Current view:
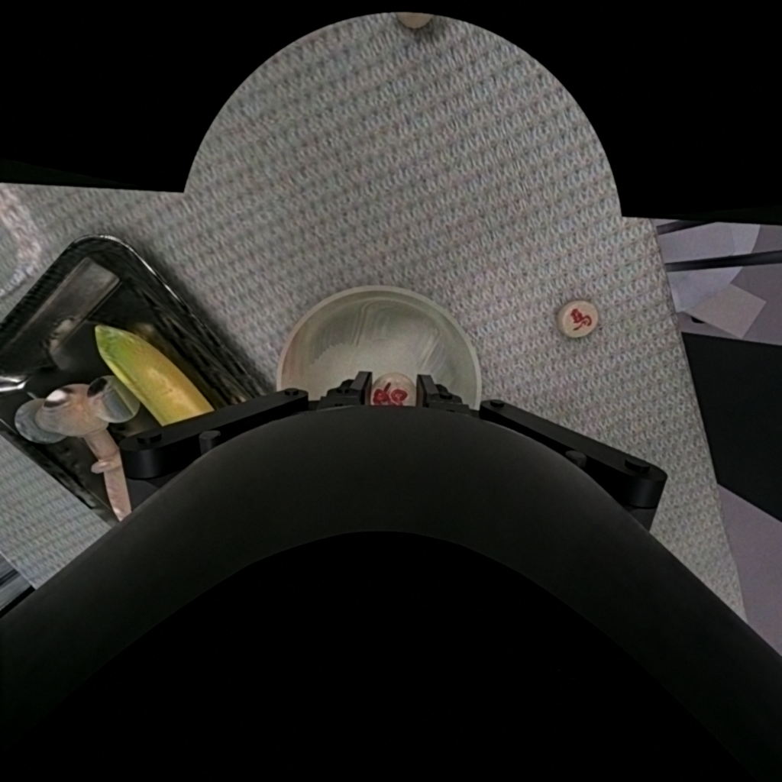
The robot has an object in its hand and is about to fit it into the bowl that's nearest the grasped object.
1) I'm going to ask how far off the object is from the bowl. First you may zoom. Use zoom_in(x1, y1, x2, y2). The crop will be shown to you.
zoom_in(180, 110, 650, 580)
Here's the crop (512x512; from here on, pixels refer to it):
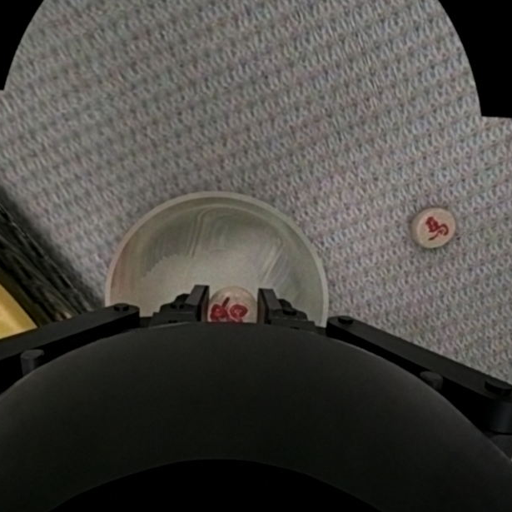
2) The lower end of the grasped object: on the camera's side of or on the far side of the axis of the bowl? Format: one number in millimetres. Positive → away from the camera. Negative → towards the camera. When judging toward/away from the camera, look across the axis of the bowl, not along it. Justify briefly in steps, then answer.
Leading end at (232, 308), bowl at (215, 308)
Gap along the axis ≈ 15.7 mm
Pushed straight in, it lands at (233, 299)
Its miss has a component of 11.1 px towards the camera
Scale that way ≈ 1.78 px/mm
Offset = 11.1 / 1.78 = 6.2 mm
=> -6.2
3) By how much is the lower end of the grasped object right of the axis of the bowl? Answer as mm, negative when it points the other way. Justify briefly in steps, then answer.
Leading end at (232, 308), bowl at (215, 308)
Gap along the axis ≈ 15.7 mm
Pushed straight in, it lands at (233, 299)
Its miss has a component of 15.8 px right
Scale that way ≈ 1.86 px/mm
Offset = 15.8 / 1.86 = 8.5 mm
=> +8.5
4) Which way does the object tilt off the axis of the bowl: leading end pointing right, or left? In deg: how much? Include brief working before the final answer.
Leading end at (232, 308)
10 mm back along its center line: (232, 315)
If it were straight, that would be at (232, 314)
The difference has a component of 0.4 px right
At about 2.14 px/mm, that's 0.4 / 2.14 = 0.2 mm
Its rear end leans asin(0.2 / 10) = 1° that way, so its leading end points left
=> left, 1°
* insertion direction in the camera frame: [0.03, -0.29, 0.96]
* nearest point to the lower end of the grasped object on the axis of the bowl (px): (213, 317)
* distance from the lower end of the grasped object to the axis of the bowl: 10.6 mm
